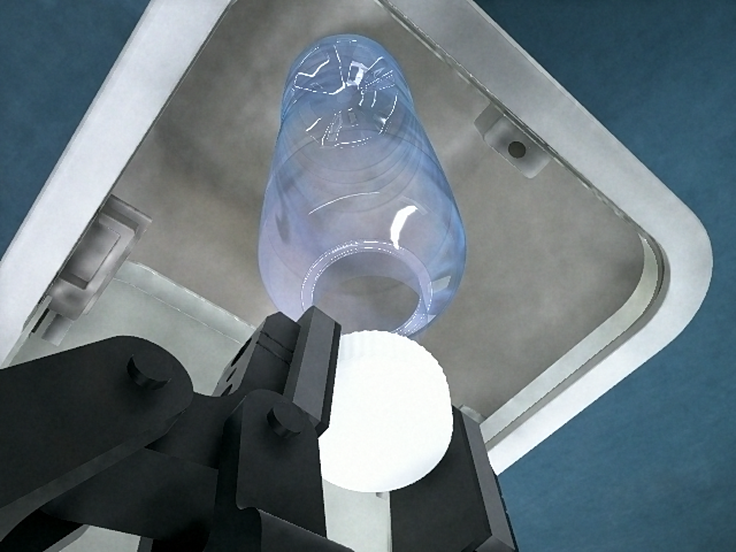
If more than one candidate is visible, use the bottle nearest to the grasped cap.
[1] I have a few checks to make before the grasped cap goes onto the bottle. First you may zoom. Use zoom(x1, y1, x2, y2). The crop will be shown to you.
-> zoom(180, 150, 540, 510)
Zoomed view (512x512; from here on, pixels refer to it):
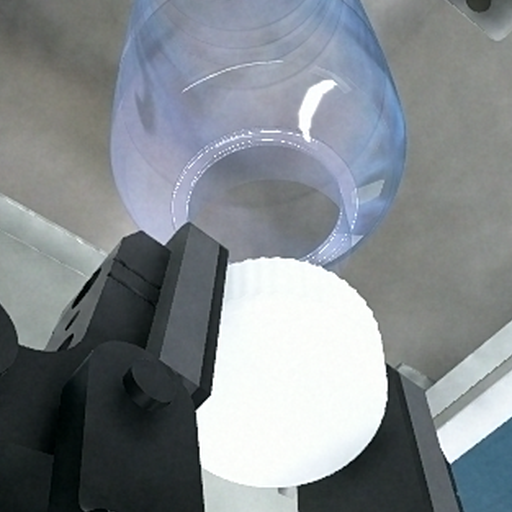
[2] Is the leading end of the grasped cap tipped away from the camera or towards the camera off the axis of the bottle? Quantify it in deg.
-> away, 11°
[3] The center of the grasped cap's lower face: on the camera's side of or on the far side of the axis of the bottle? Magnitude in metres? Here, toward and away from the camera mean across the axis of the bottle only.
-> far side, 0.0083 m
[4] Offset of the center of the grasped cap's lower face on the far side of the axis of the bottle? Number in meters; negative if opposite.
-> 0.0083
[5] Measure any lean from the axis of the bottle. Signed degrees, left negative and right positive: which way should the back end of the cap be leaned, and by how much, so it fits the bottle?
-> +3°
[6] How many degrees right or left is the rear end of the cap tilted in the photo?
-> 3° left.
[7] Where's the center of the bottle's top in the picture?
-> (265, 212)
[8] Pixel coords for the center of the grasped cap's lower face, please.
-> (272, 353)
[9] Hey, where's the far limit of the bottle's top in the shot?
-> (273, 285)
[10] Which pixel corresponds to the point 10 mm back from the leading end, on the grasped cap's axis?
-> (272, 395)
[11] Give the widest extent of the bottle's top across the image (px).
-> 189 px
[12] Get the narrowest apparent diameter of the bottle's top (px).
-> 155 px
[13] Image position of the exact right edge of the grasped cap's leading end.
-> (381, 345)
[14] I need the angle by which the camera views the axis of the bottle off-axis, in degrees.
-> 35°
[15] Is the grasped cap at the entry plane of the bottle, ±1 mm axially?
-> no
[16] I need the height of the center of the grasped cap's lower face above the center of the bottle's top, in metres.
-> 0.0239 m
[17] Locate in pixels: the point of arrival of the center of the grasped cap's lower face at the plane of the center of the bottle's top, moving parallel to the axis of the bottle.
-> (262, 252)
